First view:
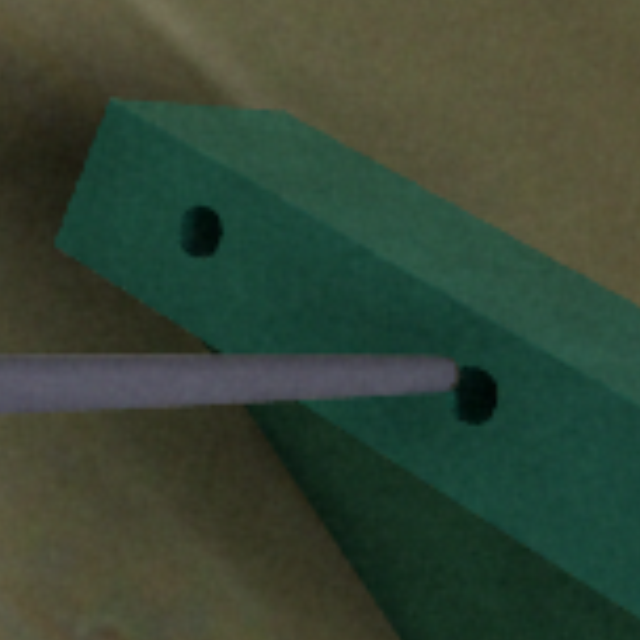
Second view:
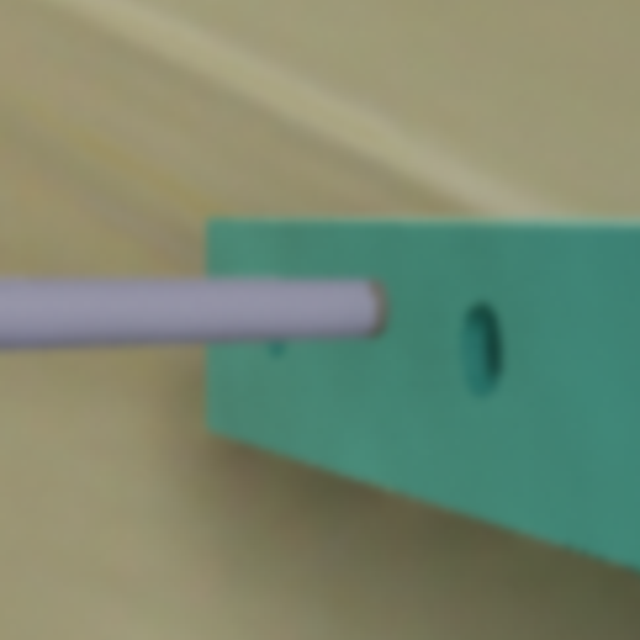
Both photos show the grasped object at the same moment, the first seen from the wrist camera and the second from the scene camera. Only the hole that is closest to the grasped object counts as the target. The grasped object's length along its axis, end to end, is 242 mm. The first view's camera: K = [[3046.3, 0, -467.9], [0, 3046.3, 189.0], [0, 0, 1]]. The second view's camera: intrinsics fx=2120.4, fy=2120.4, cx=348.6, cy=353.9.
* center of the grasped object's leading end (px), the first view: (445, 374)
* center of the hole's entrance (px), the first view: (472, 395)
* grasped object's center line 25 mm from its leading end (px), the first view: (310, 377)
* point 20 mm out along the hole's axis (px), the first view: (367, 398)
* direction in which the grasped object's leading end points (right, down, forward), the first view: [0.76, 0.03, 0.64]
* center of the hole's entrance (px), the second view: (481, 350)
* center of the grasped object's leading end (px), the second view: (379, 308)
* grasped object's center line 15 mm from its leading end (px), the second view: (165, 311)
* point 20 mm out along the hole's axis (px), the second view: (202, 357)
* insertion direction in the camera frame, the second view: [0.93, -0.02, 0.36]
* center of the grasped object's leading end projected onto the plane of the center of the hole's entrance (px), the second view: (483, 306)
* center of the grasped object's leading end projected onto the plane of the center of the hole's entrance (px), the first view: (484, 373)

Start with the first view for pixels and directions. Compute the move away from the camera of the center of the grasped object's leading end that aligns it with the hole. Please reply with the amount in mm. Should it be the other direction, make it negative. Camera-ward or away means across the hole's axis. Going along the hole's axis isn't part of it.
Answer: 1.8

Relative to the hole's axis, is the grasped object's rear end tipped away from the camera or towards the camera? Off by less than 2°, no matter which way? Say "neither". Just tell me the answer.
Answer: neither

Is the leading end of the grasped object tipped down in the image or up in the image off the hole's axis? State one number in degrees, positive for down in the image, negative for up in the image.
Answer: -0.1

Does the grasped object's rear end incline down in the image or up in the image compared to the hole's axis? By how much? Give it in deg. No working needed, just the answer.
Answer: 0.1° down
